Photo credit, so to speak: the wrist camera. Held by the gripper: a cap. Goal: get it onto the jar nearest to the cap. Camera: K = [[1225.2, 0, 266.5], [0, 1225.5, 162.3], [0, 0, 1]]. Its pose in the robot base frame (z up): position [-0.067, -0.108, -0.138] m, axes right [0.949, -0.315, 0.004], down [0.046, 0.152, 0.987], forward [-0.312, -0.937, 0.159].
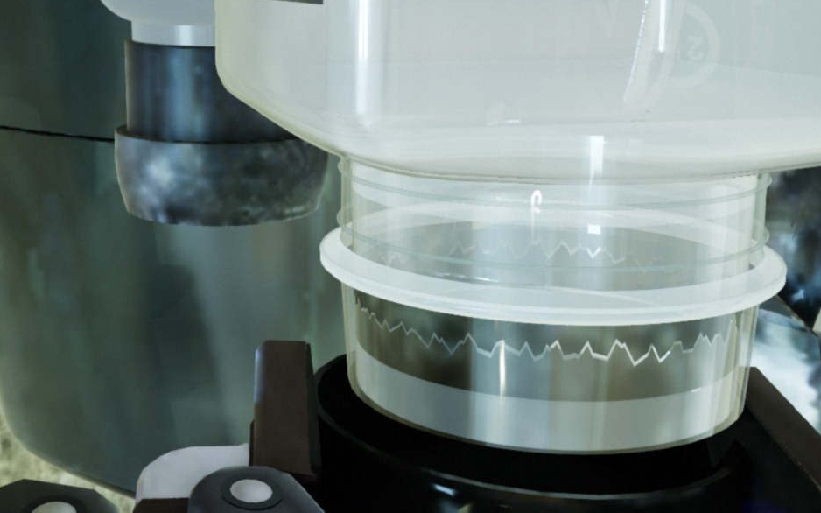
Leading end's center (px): [519, 405]
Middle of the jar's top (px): [539, 379]
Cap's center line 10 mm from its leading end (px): [512, 479]
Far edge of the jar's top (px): [540, 324]
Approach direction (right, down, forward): [0.00, -0.99, -0.16]
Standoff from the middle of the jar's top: 3.3 mm
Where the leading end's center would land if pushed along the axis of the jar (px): [520, 380]

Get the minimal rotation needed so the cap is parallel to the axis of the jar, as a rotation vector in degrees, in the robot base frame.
[1, 4, 0]

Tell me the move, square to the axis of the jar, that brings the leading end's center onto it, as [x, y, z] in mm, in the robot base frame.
[2.2, -1.3, 0.0]

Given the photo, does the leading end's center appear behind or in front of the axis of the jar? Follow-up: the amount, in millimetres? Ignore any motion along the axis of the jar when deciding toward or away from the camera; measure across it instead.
In front, 1.1 mm

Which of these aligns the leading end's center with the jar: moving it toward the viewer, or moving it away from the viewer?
Away

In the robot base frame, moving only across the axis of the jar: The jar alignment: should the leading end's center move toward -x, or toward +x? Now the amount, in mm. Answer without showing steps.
+x, 2.2 mm

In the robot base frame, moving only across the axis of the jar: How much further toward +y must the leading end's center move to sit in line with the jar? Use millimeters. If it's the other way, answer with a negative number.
-1.3

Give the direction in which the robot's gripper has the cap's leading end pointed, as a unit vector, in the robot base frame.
[0.07, -0.01, -1.00]

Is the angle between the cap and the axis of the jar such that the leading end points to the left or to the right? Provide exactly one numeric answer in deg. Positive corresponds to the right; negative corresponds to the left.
4

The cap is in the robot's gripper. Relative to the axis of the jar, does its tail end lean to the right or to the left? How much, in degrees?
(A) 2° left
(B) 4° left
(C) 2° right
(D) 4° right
B
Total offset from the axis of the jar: 2.6 mm
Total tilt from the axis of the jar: 4°
